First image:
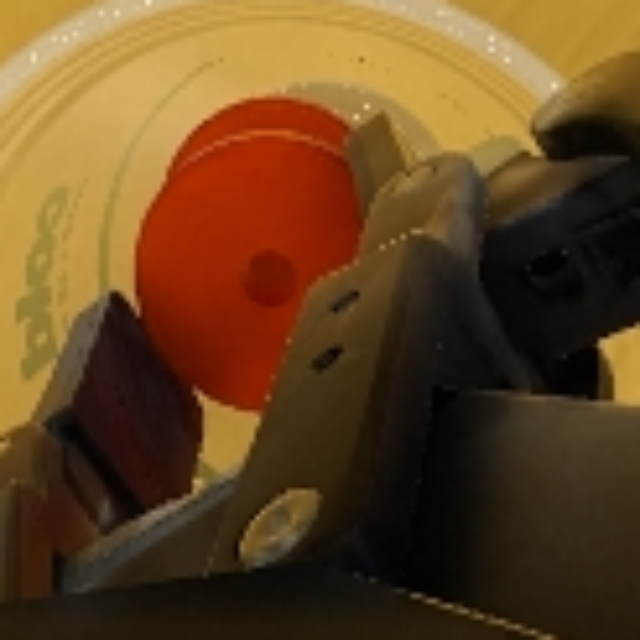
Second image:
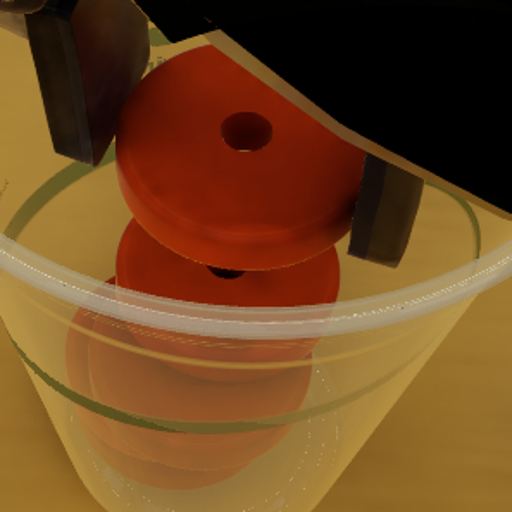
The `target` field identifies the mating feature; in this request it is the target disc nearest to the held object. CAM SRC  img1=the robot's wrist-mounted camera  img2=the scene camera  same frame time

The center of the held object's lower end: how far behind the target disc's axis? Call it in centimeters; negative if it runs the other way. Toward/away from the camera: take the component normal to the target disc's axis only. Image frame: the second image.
-0.32
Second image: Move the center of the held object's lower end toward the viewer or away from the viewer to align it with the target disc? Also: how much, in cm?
0.32 cm away
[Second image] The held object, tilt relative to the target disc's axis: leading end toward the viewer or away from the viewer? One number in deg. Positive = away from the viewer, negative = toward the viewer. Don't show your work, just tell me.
+1
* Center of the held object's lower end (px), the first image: (275, 262)
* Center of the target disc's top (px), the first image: (272, 214)
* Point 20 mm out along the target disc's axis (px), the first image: (260, 239)
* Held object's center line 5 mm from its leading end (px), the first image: (272, 271)
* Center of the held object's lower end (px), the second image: (242, 170)
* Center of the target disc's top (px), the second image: (227, 260)
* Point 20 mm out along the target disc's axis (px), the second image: (235, 187)
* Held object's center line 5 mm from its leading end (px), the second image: (244, 149)
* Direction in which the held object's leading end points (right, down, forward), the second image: [0.06, 0.60, 0.80]
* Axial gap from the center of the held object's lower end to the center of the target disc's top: 2.84 cm
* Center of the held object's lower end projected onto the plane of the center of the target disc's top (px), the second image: (230, 276)
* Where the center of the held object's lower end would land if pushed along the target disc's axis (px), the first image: (291, 224)
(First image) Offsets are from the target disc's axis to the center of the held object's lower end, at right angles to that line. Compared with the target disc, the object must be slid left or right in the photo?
Left
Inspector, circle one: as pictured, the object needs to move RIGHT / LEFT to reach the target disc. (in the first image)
Left
